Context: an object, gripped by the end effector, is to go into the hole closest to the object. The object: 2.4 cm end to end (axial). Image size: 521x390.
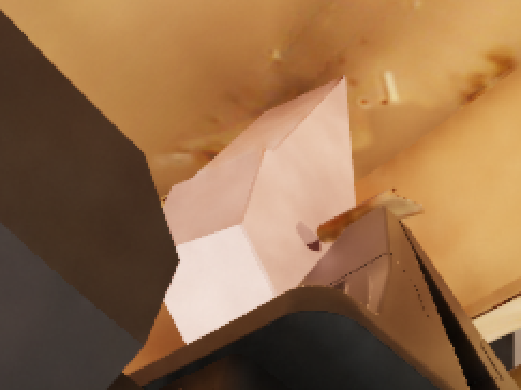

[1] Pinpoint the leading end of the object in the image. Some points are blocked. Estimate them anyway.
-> [318, 234]

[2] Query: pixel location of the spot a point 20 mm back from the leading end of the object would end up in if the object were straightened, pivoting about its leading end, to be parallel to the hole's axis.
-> [395, 207]

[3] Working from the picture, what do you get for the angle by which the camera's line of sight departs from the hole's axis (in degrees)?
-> 56.2°

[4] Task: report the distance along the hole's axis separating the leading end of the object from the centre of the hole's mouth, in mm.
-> 1.1 mm

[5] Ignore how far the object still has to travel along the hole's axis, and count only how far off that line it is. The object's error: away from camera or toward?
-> Away from the camera.

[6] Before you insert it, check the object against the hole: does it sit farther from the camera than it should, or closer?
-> Farther

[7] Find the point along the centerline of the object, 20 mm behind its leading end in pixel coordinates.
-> [402, 205]

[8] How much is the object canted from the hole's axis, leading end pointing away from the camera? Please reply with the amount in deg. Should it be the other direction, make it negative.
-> -12.3

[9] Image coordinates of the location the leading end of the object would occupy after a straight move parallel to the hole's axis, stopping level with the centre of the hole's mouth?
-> [314, 236]
